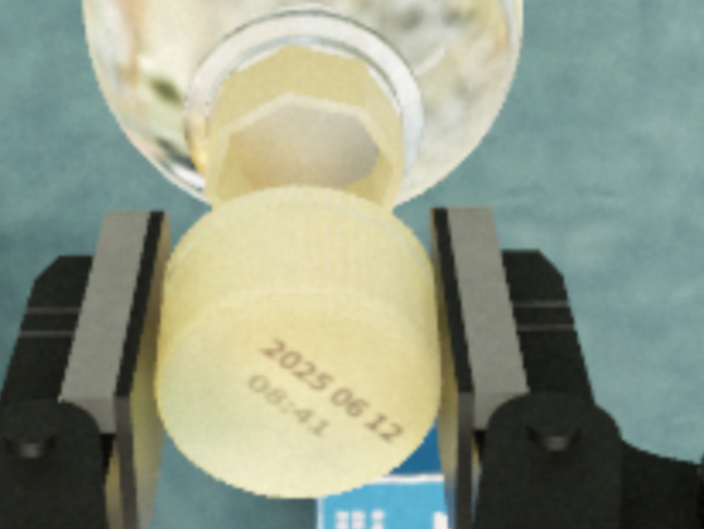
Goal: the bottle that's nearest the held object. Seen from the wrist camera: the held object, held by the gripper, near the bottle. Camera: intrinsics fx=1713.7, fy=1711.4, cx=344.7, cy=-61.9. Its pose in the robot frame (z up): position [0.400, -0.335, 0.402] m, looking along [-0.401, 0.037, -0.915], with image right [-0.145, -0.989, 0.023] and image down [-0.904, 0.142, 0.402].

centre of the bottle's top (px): [303, 181]
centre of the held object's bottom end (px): [299, 294]
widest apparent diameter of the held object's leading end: 274 px
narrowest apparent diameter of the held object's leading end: 211 px
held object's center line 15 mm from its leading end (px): [298, 389]
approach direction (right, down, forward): [-0.02, -0.40, 0.92]
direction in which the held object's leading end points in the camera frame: [-0.02, -0.48, 0.88]

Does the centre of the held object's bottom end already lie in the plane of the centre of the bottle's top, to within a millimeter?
no
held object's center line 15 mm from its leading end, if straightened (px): [299, 379]

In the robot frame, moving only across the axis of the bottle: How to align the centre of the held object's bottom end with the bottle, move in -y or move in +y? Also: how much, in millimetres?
-y, 0.5 mm

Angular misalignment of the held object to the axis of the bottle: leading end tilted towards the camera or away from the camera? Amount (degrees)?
towards, 5°

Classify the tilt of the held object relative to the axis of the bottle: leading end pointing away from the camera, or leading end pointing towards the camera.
towards

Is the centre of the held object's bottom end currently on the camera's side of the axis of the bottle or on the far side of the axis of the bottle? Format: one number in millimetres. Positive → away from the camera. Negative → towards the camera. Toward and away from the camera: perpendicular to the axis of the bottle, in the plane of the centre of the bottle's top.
0.3

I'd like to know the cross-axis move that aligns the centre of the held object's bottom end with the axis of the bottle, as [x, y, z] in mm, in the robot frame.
[0.2, -0.5, 0.0]

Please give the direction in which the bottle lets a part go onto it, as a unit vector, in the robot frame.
[0.00, 0.00, -1.00]
